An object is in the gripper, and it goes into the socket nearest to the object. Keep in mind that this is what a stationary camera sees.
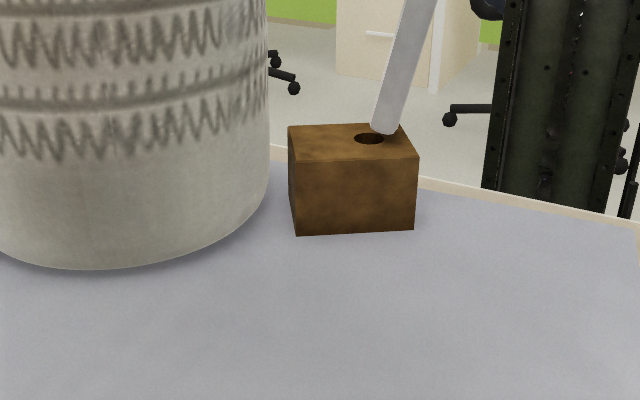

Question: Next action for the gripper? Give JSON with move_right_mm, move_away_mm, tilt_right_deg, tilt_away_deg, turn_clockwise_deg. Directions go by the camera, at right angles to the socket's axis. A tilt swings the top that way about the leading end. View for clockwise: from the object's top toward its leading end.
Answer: {"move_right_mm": -3.4, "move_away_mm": 0.7, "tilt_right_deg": -13, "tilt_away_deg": 3, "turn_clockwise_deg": 0}
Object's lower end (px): (381, 129)
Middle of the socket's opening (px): (369, 138)
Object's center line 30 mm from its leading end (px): (413, 24)
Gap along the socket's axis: 0.31 cm
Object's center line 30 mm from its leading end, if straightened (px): (387, 19)
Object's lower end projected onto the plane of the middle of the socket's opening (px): (381, 140)
